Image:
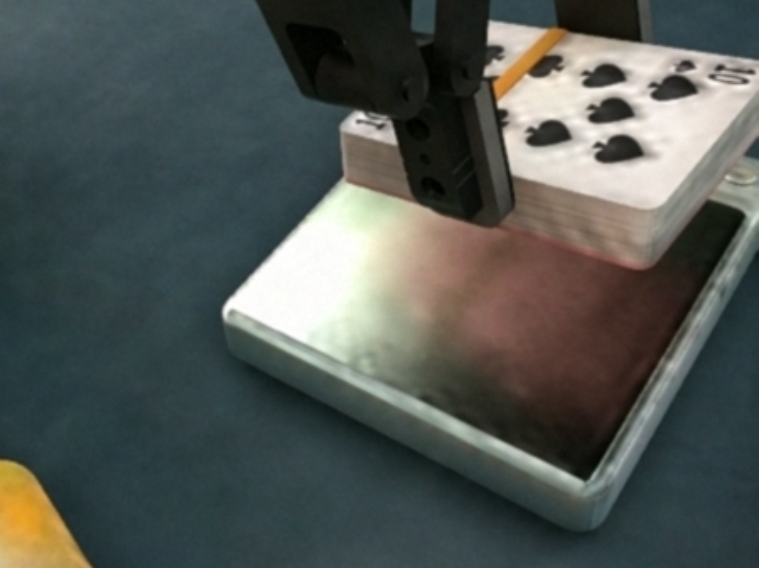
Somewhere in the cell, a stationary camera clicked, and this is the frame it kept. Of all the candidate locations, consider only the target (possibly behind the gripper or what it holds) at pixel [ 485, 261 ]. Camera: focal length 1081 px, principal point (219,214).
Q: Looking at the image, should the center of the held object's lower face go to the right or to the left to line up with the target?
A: left
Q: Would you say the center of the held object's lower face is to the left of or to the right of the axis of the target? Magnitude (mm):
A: 11.8 mm right
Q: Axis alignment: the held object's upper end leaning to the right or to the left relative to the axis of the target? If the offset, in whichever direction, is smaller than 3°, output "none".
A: left
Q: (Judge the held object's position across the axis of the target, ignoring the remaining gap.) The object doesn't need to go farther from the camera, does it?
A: No, it doesn't.
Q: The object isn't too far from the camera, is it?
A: Yes, it is.
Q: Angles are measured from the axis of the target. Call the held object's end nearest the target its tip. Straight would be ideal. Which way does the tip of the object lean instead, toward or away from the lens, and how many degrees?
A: Toward the lens, 4.5°
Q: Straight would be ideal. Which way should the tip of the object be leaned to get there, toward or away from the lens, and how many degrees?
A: Away from the lens, 4.5°
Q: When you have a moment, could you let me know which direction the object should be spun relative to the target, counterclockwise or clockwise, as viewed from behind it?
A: Counterclockwise
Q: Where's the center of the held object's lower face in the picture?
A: (540,154)
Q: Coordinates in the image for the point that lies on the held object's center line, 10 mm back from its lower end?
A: (536,121)
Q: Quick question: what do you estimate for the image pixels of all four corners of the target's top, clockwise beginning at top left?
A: (419,102), (748,211), (581,490), (223,311)
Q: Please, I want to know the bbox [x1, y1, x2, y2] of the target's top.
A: [223, 102, 748, 490]
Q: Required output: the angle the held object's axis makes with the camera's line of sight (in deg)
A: 54.1
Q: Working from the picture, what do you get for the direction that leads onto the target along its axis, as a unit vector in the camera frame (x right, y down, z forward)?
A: [0.14, 0.72, 0.68]
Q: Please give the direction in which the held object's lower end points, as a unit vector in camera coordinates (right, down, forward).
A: [0.29, 0.77, 0.57]
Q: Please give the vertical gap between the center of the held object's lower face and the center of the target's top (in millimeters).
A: 23.9
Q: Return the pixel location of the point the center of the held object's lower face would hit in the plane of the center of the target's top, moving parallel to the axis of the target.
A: (535,222)
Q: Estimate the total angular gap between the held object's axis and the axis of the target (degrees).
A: 11.2
